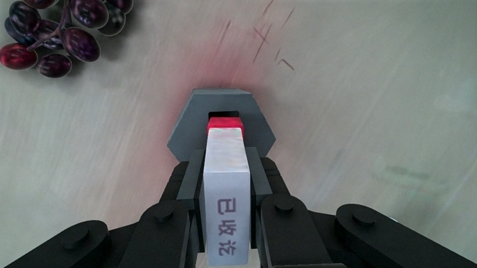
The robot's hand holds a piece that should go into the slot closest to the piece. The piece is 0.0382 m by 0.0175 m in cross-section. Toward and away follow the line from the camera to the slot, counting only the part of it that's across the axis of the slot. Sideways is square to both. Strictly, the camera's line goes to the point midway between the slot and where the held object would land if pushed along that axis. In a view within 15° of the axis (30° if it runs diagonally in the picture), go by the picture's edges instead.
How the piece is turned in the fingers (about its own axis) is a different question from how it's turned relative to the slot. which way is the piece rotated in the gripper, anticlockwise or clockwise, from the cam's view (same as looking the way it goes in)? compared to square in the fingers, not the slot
clockwise
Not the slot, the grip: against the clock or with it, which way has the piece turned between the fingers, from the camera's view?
with
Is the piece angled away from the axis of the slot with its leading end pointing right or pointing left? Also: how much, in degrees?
Right, 7 deg
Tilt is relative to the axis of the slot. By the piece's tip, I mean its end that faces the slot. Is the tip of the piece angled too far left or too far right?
Too far right
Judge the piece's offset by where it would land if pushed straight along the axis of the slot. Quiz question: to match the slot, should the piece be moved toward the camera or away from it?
Toward it
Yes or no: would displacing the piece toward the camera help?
Yes
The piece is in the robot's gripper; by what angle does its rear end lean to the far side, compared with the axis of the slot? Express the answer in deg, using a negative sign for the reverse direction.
-3
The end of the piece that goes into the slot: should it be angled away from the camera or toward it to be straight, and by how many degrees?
Toward the camera, 3°
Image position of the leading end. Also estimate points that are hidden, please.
(225, 148)
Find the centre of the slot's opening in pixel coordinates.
(224, 142)
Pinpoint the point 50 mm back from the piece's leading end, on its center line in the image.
(226, 194)
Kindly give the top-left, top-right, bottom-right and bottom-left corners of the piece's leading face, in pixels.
(210, 117), (240, 117), (239, 176), (211, 177)
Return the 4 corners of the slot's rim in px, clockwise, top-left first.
(208, 111), (239, 110), (238, 170), (210, 172)
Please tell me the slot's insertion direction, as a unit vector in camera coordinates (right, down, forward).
[-0.20, -0.27, 0.94]
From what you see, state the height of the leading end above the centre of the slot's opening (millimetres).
5 mm
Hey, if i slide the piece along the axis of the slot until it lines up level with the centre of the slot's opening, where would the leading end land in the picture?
(224, 145)
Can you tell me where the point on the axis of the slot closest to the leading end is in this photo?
(225, 145)
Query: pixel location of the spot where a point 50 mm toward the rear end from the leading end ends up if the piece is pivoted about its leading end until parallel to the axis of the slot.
(244, 193)
